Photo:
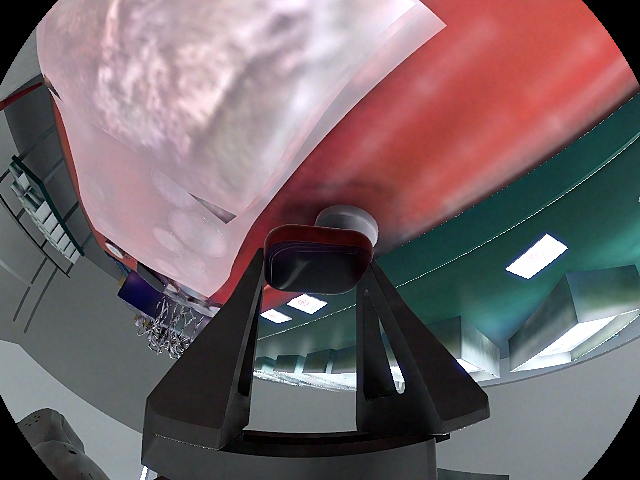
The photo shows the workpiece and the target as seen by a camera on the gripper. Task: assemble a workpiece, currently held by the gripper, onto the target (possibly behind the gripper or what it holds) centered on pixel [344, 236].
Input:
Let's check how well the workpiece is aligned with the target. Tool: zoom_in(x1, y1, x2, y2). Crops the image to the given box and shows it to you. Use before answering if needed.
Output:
zoom_in(210, 140, 410, 340)
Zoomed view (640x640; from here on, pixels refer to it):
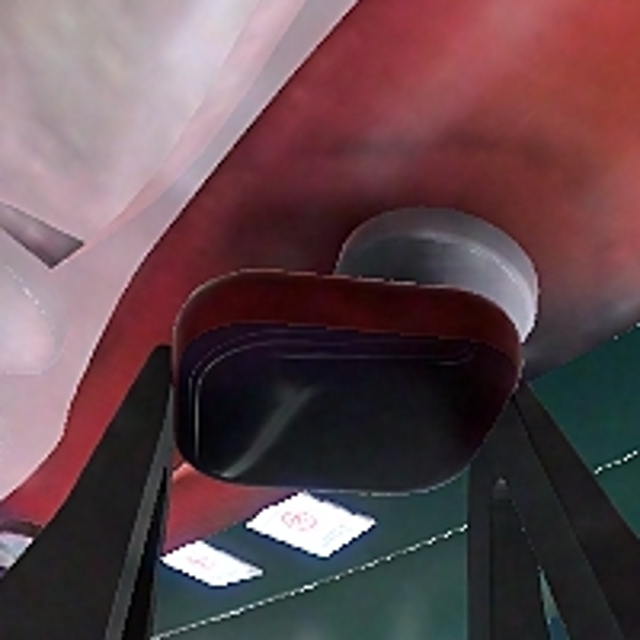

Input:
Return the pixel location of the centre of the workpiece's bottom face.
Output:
[336, 359]

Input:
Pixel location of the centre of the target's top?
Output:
[431, 308]

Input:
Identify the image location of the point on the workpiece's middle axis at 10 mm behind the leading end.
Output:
[338, 420]

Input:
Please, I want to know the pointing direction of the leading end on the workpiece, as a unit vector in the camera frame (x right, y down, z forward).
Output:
[-0.04, -0.77, 0.64]

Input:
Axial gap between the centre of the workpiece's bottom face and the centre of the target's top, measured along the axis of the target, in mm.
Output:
11.5 mm

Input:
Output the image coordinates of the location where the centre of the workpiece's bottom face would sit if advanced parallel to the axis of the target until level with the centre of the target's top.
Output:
[355, 296]

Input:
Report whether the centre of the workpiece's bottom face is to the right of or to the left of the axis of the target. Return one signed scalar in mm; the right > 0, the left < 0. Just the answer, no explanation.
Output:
-11.1

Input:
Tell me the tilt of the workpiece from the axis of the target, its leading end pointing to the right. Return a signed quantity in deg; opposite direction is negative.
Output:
-15

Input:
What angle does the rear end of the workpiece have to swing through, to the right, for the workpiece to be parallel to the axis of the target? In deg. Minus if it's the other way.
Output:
-15

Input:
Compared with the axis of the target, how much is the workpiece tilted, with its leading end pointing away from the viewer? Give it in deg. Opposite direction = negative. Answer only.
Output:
3

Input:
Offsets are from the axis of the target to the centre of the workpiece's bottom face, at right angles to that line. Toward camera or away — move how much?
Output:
1.7 mm toward the camera.

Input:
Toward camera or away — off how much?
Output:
1.7 mm away from the camera.
